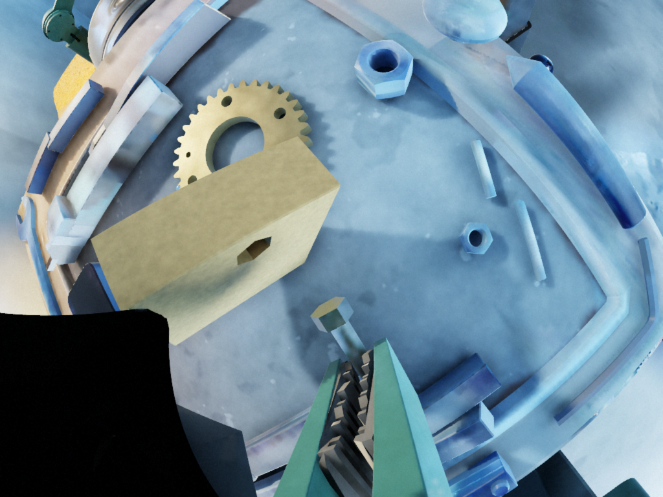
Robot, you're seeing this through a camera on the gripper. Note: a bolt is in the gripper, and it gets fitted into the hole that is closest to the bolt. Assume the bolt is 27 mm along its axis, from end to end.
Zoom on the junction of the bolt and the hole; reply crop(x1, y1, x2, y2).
crop(180, 140, 420, 380)
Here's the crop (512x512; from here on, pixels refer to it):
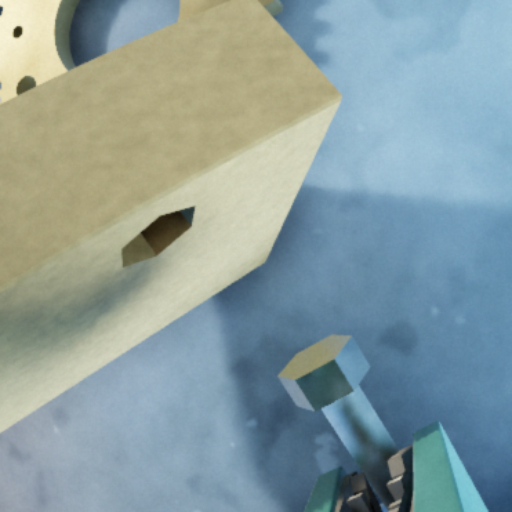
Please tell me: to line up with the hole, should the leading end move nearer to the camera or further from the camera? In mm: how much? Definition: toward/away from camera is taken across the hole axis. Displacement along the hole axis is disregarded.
further, 0.2 mm
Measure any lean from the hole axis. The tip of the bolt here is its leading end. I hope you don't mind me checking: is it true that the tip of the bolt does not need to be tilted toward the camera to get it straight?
Yes
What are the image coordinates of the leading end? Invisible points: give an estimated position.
(314, 356)
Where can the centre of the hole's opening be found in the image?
(158, 237)
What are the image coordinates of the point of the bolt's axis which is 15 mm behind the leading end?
(369, 444)
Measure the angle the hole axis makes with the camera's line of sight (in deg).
71°
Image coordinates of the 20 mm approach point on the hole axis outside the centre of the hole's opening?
(244, 355)
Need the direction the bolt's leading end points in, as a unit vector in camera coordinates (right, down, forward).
[-0.50, -0.85, -0.15]
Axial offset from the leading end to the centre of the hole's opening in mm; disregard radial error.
25.7 mm
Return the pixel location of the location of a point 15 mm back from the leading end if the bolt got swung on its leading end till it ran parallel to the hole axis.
(385, 446)
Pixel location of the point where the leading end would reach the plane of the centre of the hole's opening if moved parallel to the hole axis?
(200, 205)
